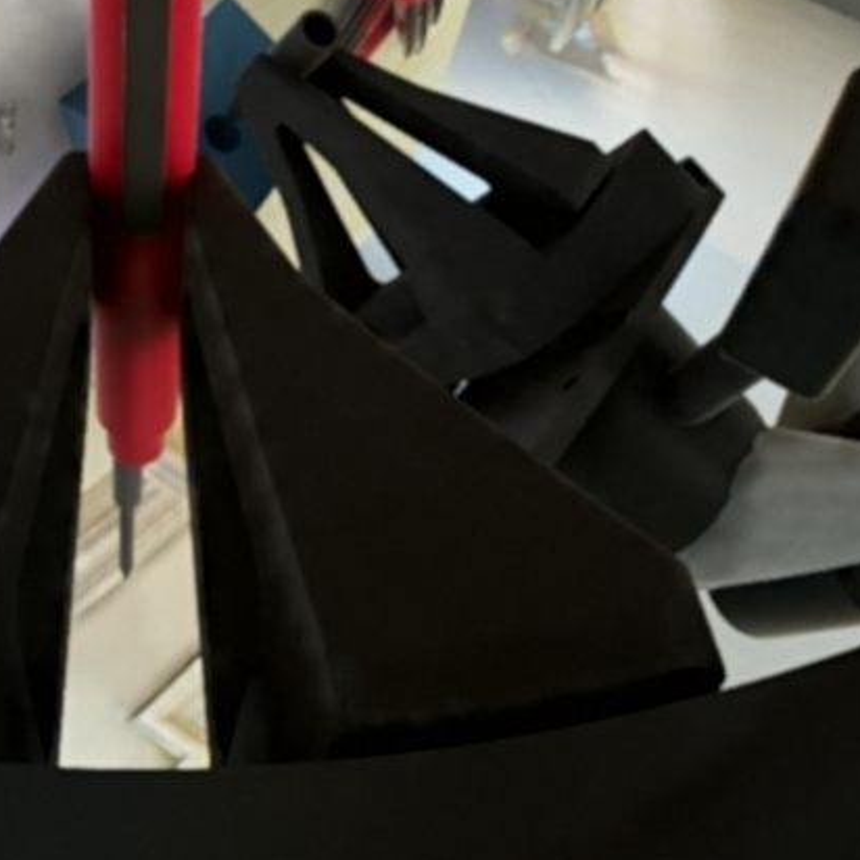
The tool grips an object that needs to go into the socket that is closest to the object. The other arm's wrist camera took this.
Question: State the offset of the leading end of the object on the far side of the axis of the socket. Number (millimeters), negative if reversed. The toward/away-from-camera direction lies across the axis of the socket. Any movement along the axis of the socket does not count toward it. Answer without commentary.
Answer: 4
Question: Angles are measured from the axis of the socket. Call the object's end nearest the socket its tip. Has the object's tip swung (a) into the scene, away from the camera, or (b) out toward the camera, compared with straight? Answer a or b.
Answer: a
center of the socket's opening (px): (222, 133)
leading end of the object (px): (228, 121)
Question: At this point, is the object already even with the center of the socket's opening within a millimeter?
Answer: yes
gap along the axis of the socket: 0 mm
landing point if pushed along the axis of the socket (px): (228, 121)
